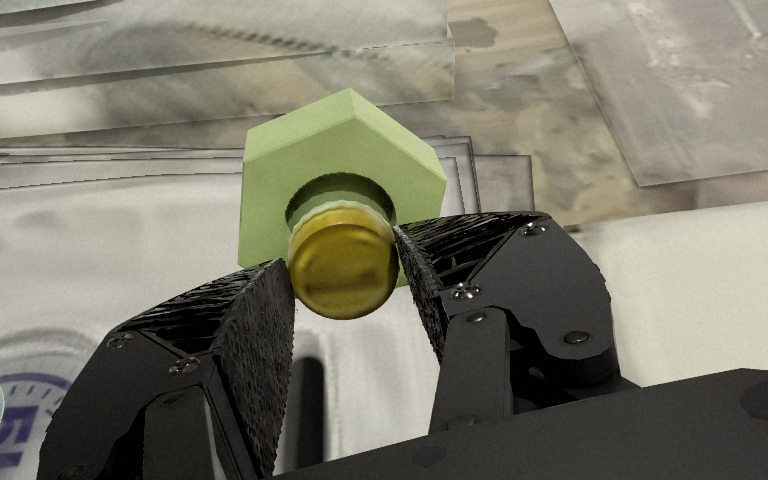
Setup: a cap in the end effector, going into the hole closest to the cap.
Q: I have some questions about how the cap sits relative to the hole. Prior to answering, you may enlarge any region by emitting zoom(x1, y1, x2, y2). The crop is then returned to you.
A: zoom(230, 120, 440, 330)
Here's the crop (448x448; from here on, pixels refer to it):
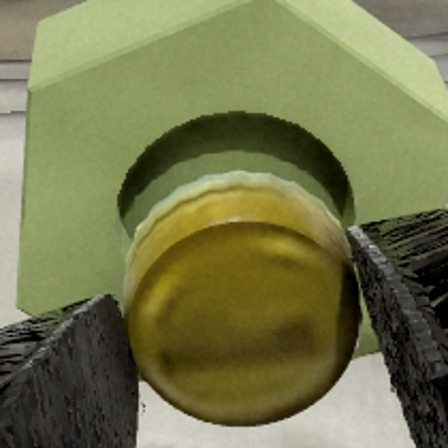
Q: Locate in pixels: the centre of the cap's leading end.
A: (239, 278)
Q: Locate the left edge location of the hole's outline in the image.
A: (115, 234)
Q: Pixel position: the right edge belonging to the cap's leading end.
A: (354, 264)
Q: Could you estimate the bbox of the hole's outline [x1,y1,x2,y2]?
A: [114, 111, 355, 322]
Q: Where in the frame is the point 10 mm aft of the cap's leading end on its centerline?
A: (243, 313)
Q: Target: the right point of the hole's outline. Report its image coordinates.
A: (355, 207)
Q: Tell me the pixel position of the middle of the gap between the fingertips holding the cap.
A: (241, 299)
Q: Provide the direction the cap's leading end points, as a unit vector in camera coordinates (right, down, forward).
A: [-0.10, -0.41, 0.91]
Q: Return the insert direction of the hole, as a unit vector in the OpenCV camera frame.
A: [-0.11, -0.50, 0.86]
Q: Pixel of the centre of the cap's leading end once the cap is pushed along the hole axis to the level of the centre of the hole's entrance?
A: (232, 211)
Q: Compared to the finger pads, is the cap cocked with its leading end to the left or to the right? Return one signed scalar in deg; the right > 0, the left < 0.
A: 0
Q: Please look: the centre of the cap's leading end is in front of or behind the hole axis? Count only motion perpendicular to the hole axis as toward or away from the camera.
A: in front
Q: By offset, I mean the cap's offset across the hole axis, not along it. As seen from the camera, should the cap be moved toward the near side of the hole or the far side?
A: far
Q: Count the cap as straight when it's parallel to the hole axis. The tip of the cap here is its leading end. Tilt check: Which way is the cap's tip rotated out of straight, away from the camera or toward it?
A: The tip is rotated 6° away from the camera.
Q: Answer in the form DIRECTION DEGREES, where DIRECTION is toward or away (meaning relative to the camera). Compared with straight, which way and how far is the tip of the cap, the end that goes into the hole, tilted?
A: away 6
